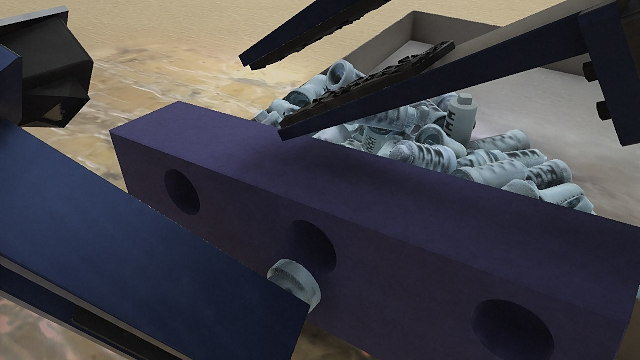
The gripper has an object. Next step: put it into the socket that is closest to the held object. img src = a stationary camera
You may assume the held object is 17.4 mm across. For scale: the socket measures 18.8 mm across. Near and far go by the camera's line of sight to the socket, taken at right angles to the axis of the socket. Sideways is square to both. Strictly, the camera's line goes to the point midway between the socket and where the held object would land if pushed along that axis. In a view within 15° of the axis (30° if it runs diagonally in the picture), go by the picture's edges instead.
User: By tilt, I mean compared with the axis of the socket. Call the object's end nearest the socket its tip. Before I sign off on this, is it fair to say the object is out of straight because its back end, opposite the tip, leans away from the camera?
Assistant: Yes

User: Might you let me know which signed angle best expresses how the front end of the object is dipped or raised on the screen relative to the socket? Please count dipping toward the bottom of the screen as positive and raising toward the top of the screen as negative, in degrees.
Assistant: -2°

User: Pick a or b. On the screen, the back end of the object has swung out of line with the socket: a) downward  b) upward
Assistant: a

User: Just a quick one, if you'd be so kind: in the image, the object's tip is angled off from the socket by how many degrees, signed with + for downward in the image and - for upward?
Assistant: -2°

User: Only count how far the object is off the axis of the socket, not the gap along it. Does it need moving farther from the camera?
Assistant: No.

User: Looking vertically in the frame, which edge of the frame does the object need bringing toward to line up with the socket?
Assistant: The top edge
